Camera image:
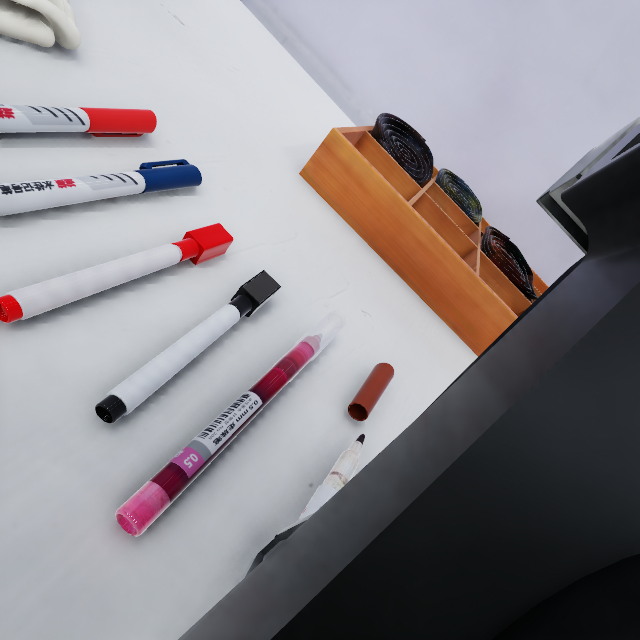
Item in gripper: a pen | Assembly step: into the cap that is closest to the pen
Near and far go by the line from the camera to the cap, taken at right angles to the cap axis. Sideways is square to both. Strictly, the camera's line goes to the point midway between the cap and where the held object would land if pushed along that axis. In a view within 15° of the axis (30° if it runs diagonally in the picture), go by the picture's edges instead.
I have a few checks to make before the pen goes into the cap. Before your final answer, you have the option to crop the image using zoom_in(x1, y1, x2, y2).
zoom_in(320, 390, 420, 490)
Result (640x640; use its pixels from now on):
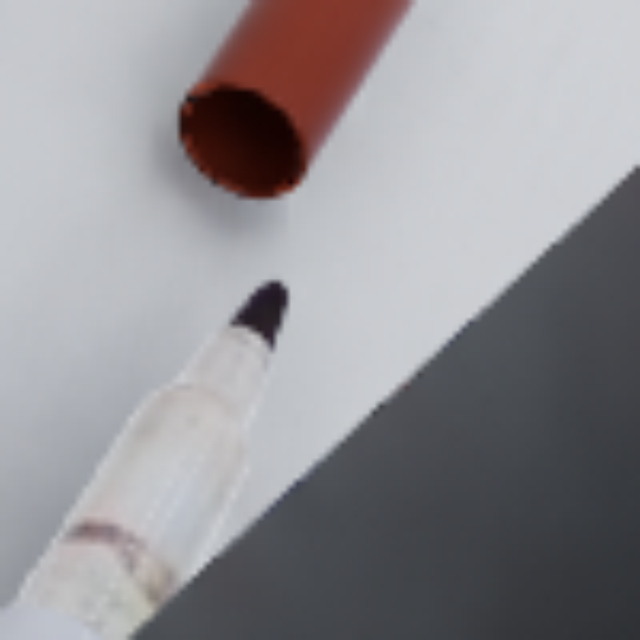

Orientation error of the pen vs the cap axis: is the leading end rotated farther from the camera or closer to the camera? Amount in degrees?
Closer, 0.1°

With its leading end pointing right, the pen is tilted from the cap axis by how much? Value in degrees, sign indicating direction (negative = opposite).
-0.4

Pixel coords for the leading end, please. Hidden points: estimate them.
(279, 286)

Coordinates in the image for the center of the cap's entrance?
(241, 141)

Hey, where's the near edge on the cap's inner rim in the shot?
(264, 102)

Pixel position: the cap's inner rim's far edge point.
(218, 179)

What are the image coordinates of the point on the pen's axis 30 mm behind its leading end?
(105, 590)

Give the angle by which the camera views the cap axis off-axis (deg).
42.3°

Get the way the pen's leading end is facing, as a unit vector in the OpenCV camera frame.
[0.45, -0.38, 0.81]

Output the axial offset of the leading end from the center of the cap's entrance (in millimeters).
12.6 mm

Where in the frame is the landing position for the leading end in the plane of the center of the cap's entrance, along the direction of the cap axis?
(339, 183)
